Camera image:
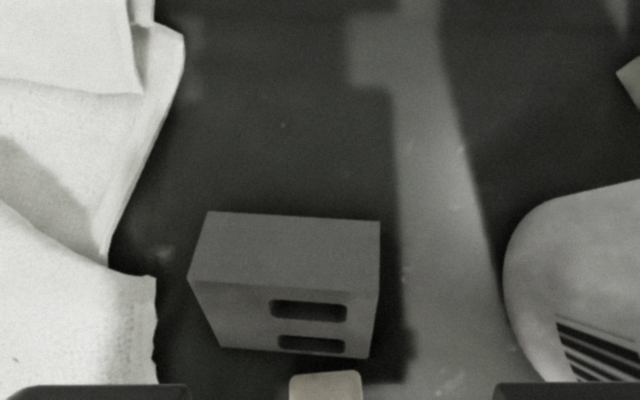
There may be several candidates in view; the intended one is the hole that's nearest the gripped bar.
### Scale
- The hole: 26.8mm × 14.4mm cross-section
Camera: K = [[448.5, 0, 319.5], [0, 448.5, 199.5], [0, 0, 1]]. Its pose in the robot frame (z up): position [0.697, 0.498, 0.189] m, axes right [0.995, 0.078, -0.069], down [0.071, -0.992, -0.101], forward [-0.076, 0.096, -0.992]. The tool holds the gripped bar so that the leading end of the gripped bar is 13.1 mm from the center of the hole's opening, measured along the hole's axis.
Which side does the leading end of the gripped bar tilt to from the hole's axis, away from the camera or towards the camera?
away
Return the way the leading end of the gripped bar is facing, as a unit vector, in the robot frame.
[-0.15, 0.74, -0.66]
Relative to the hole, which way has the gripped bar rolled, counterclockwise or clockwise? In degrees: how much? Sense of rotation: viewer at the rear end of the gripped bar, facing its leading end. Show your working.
Across its leading end, its midline runs from [292, 381] to [358, 374]
Matched to the hole, that would run from [292, 379] to [358, 376]
So it's rolled about 5° counterclockwise
=> 5° counterclockwise
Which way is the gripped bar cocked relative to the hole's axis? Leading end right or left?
left
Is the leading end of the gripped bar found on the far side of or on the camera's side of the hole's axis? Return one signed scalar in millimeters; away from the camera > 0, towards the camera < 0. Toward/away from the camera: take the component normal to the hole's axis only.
-3.3
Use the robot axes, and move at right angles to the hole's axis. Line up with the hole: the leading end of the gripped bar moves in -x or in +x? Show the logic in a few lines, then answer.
Move right ≈ -6.6 mm, along [1.00, -0.02, -0.05]
Move away from the camera ≈ 3.3 mm, along [-0.05, -0.56, -0.83]
x: -6.6 × 1.0 + 3.3 × -0.05 = -6.8 mm
=> -x
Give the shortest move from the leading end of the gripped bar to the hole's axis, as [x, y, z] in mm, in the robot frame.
[-6.8, -1.7, -2.4]
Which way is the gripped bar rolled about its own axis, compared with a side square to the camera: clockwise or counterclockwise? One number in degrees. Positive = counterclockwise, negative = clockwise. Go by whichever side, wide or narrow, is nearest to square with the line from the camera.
5
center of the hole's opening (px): [311, 344]
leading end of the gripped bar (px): [325, 377]
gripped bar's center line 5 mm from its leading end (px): [326, 391]
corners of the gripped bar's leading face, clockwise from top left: [289, 373], [357, 366], [359, 382], [294, 388]
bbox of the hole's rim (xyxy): [275, 334, 345, 354]
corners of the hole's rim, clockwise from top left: [275, 334], [345, 340], [344, 354], [279, 348]
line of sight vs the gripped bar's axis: 64°
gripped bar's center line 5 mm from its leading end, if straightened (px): [324, 392]
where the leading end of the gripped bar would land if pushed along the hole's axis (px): [328, 343]
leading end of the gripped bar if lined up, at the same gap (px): [307, 378]
